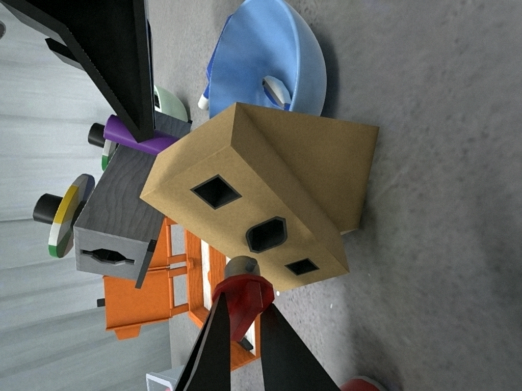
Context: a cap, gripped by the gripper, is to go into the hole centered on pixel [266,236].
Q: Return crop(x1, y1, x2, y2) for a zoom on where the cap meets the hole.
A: crop(150, 190, 330, 370)
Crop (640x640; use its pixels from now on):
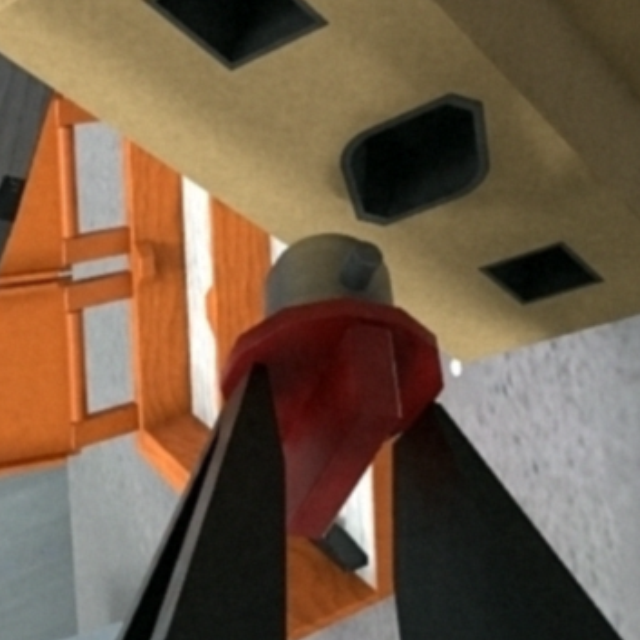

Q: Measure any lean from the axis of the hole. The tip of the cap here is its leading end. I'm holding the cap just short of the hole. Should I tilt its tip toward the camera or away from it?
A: Toward the camera.

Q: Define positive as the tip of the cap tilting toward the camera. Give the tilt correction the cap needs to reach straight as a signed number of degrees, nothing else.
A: 14

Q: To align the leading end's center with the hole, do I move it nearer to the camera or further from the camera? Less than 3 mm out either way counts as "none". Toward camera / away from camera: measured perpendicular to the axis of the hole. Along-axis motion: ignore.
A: Nearer

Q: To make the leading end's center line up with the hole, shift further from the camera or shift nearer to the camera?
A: Nearer

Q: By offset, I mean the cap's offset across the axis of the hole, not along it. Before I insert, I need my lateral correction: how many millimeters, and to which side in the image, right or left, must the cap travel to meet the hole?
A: 11.8 mm, right

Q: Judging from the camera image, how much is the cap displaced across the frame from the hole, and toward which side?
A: 11.8 mm toward the left

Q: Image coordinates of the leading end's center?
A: (326, 268)

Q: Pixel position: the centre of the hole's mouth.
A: (414, 165)

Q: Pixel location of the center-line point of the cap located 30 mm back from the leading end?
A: (340, 477)

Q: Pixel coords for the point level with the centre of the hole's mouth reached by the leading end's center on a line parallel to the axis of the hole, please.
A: (331, 190)
